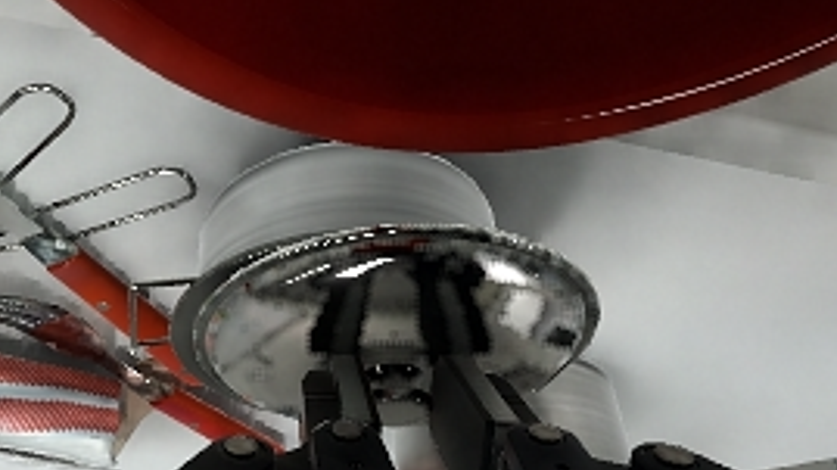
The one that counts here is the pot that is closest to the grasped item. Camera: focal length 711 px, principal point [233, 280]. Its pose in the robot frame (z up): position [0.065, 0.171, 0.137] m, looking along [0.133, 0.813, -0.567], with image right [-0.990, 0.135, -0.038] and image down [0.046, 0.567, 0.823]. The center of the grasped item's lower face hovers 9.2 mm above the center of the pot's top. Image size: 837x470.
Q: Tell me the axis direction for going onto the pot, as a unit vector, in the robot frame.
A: [0.00, 0.00, -1.00]
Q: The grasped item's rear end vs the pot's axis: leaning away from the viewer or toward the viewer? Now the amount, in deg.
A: 1° away
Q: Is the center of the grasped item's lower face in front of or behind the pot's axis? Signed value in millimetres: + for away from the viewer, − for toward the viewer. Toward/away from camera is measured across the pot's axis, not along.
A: -19.2
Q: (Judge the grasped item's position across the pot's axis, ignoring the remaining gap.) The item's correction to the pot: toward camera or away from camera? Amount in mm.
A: Away from camera, 19.2 mm.
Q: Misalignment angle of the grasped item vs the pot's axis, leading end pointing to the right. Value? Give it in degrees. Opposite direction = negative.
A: 0
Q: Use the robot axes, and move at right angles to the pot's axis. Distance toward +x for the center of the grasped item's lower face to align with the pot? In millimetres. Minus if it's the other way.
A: +8.8
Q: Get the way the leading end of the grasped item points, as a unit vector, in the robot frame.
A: [0.01, -0.02, -1.00]
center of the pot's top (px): [349, 347]
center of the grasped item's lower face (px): [386, 340]
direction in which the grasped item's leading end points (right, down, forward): [0.03, -0.83, 0.56]
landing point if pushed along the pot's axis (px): [383, 308]
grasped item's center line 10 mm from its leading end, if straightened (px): [390, 376]
